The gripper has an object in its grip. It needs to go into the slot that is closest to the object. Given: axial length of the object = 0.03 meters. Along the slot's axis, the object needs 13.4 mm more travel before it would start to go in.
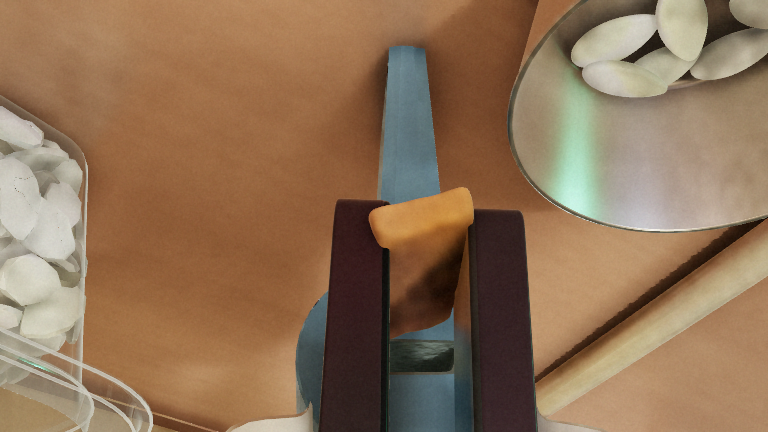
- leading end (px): [409, 324]
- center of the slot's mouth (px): [415, 357]
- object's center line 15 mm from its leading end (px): [416, 271]
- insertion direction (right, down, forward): [-0.07, 0.61, 0.79]
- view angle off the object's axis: 27 degrees
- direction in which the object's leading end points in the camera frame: [-0.04, 0.55, 0.83]
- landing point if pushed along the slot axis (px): [402, 368]
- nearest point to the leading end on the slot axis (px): [424, 312]

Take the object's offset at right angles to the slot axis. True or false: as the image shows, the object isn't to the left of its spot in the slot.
False

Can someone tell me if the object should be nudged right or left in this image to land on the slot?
It should be nudged right.

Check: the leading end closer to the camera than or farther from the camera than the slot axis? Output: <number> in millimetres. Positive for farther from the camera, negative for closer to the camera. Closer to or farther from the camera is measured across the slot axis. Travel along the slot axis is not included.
-2

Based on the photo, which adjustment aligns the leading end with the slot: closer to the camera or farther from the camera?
farther

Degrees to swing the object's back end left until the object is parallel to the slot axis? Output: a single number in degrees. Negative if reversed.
-1

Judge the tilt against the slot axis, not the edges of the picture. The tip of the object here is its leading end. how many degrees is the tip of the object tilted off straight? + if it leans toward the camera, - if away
-4°
